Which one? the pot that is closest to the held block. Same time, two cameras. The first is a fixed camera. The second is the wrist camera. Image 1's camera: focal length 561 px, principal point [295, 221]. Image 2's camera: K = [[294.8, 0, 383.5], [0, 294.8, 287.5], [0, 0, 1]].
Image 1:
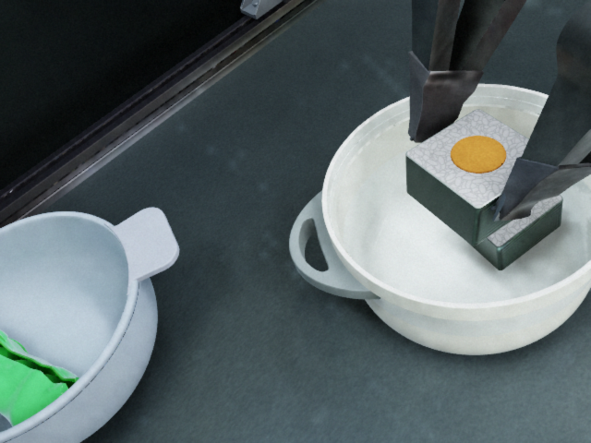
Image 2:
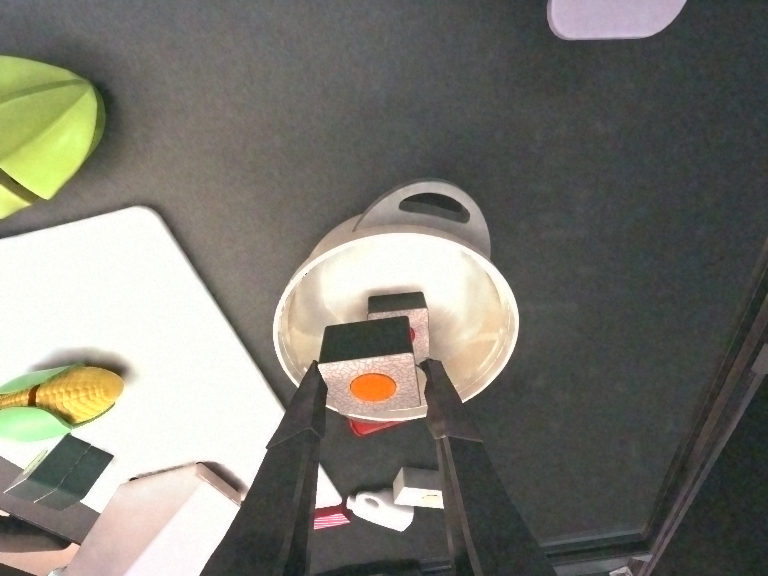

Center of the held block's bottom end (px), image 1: [473, 195]
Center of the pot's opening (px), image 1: [463, 179]
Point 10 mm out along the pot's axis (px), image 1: [463, 162]
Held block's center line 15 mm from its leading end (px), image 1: [477, 167]
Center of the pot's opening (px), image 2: [396, 347]
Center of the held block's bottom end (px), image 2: [373, 347]
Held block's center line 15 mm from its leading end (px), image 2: [373, 374]
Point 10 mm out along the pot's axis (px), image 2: [398, 362]
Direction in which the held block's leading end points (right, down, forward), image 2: [-0.03, -0.61, 0.79]
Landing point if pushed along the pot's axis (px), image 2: [373, 342]
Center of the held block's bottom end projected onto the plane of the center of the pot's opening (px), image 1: [473, 200]
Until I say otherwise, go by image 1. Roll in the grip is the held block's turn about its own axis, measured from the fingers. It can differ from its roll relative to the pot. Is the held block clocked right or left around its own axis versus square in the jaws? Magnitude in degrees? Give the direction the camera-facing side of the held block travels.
8.0 degrees right
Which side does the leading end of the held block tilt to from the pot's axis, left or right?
Left
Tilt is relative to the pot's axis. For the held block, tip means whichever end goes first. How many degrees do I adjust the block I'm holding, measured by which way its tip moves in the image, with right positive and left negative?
4.9°
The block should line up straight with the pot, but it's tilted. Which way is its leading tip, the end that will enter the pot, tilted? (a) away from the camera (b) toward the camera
b
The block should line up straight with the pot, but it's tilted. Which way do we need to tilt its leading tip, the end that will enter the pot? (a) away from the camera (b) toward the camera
a
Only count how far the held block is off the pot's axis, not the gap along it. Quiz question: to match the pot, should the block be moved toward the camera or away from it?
Away from it
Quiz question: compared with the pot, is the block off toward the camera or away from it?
Toward it
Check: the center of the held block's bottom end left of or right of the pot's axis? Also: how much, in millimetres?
3.6 mm right
